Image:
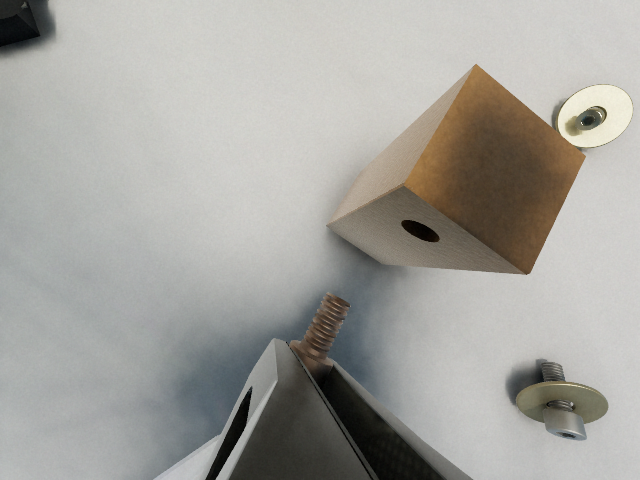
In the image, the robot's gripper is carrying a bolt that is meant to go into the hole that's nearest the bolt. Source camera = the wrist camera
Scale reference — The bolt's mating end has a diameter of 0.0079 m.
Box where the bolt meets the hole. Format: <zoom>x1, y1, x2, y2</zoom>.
<zoom>220, 120, 460, 360</zoom>
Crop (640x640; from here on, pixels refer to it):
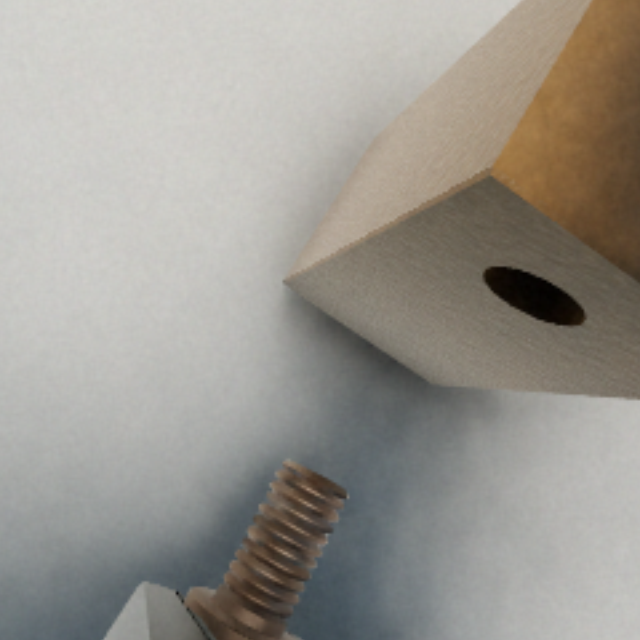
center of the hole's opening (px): (532, 297)
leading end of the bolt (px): (317, 474)
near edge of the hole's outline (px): (546, 280)
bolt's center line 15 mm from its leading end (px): (251, 608)
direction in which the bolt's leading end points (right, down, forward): [0.46, -0.87, 0.17]
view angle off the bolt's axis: 89°
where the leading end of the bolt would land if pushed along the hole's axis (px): (436, 274)
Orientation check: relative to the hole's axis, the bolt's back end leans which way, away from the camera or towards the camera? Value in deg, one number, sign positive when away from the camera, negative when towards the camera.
0
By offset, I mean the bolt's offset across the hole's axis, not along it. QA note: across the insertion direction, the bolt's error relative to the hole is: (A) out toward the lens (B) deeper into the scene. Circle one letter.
B
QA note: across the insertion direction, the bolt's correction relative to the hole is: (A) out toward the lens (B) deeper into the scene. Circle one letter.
A
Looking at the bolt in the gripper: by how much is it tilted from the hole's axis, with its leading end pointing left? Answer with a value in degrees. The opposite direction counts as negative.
5
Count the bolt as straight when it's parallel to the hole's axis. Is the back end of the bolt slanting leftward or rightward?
It slants rightward.
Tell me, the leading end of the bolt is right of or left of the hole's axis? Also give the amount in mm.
left, 9 mm
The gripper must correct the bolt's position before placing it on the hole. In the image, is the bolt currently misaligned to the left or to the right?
To the left
